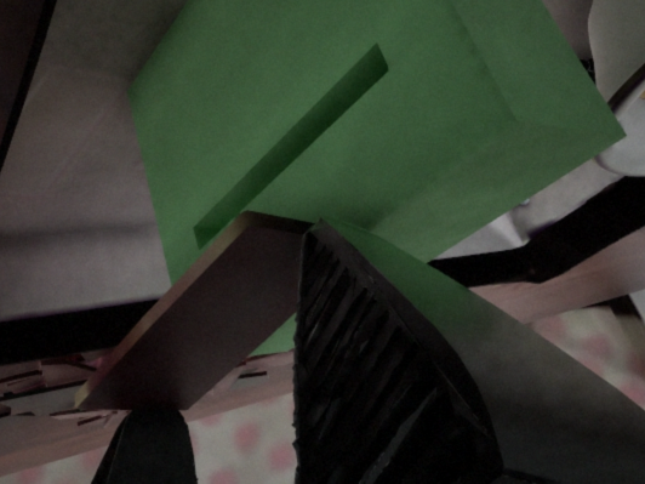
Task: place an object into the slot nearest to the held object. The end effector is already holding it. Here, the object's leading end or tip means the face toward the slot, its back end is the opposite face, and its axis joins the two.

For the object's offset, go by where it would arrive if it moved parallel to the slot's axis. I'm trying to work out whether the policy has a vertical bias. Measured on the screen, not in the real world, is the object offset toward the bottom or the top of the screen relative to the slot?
Bottom

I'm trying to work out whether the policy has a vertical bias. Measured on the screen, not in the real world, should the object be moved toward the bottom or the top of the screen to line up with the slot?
Top

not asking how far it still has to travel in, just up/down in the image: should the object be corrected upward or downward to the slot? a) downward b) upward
b

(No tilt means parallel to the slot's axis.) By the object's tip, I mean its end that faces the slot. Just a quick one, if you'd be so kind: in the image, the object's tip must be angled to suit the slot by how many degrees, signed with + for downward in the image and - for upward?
-8°

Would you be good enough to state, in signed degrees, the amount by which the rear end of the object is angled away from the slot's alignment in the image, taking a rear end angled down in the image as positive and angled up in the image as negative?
-8°

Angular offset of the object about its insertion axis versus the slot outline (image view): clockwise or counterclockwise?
counterclockwise
